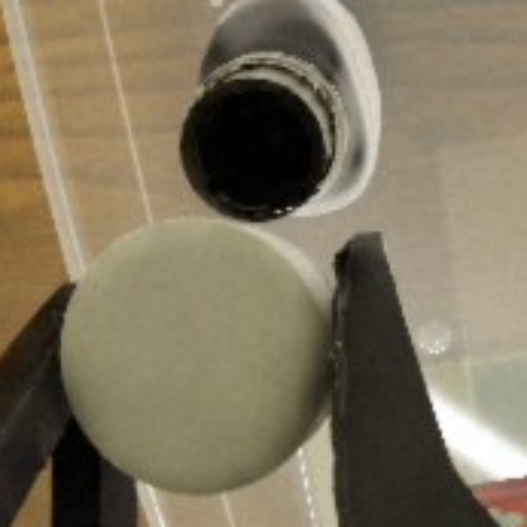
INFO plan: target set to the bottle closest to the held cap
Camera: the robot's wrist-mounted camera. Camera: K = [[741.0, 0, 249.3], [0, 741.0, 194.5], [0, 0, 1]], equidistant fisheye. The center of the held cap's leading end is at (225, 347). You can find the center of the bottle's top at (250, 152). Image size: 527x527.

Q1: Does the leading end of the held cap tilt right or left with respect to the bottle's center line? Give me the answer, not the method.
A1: Right
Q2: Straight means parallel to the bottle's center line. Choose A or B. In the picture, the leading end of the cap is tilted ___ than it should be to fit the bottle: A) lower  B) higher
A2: A
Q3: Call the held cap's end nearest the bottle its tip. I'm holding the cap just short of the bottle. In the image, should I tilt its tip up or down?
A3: Up
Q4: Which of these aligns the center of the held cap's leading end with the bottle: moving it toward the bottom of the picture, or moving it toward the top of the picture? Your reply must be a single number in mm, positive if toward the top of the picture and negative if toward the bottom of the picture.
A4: +14.9
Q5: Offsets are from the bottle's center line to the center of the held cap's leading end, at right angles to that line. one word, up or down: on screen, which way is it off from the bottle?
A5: down
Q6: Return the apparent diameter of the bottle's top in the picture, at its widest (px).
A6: 149
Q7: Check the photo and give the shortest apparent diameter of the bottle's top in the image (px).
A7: 141
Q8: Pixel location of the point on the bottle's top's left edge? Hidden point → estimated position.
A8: (178, 149)
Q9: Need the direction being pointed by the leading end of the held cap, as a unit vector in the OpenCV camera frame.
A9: [0.23, 0.12, 0.97]
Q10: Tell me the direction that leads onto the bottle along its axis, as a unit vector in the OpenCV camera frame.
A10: [0.19, -0.28, 0.94]
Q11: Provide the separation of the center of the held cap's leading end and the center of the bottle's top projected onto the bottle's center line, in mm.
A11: 38.6
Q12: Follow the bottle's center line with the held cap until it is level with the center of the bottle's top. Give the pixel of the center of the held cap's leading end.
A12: (276, 240)
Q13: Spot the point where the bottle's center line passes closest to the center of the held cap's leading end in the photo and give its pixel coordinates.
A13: (185, 227)
